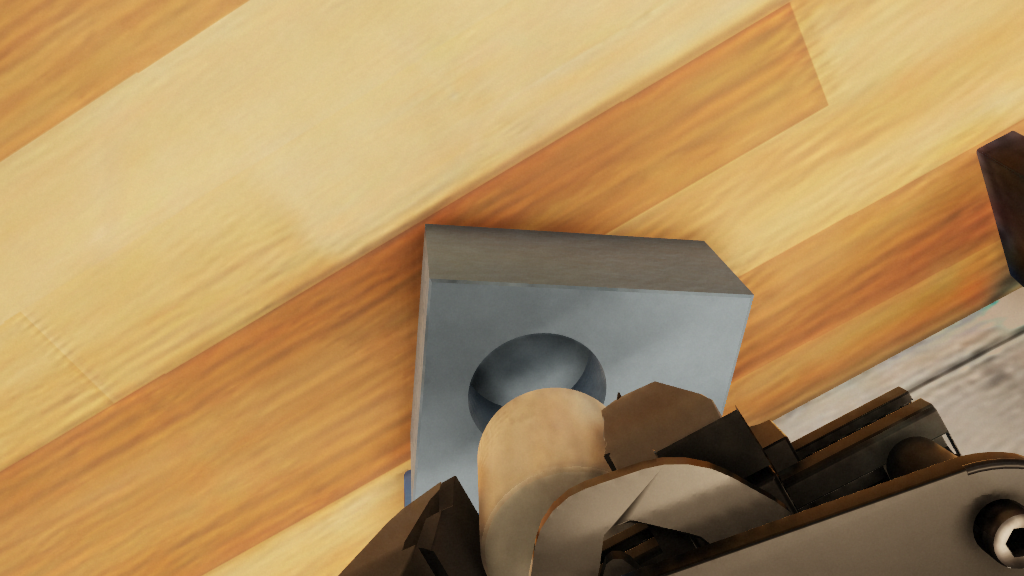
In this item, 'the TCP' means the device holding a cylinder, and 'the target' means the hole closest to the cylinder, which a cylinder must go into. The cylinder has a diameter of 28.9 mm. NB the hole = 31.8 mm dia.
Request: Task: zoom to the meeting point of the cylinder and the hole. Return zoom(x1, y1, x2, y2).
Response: zoom(380, 240, 700, 560)
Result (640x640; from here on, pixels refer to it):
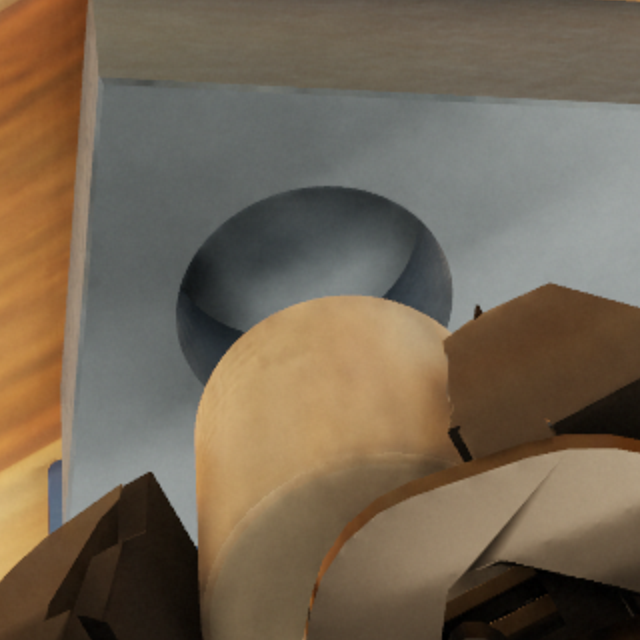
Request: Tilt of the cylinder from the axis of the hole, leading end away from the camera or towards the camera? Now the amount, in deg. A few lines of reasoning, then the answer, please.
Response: Leading end at x=343, y=426
10 mm back along its center line: x=354, y=480
If it were straight, that would be at x=361, y=493
The difference has a component of 13.2 px towards the camera
At about 8.59 px/mm, that's 13.2 / 8.59 = 1.5 mm
Its tail end leans asin(1.5 / 10) = 9° that way, so its leading end points away from the camera
Final answer: away, 9 deg
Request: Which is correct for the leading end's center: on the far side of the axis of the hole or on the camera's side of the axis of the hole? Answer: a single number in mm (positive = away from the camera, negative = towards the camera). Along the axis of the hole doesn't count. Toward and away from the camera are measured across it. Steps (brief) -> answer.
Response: Leading end at x=343, y=426, hole at x=315, y=309
Gap along the axis ≈ 26.8 mm
Pushed straight in, it lands at x=302, y=280
Its miss has a component of 31.1 px towards the camera
Scale that way ≈ 7.44 px/mm
Offset = 31.1 / 7.44 = 4.2 mm
Final answer: -4.2
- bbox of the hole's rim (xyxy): [176, 186, 451, 424]
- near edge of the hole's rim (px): x=282, y=192
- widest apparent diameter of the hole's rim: 280 px
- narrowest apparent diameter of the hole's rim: 233 px
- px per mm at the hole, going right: 8.8
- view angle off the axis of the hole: 34 deg
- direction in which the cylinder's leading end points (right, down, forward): [-0.06, -0.29, 0.95]
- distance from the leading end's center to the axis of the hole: 4.2 mm
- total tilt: 9 deg
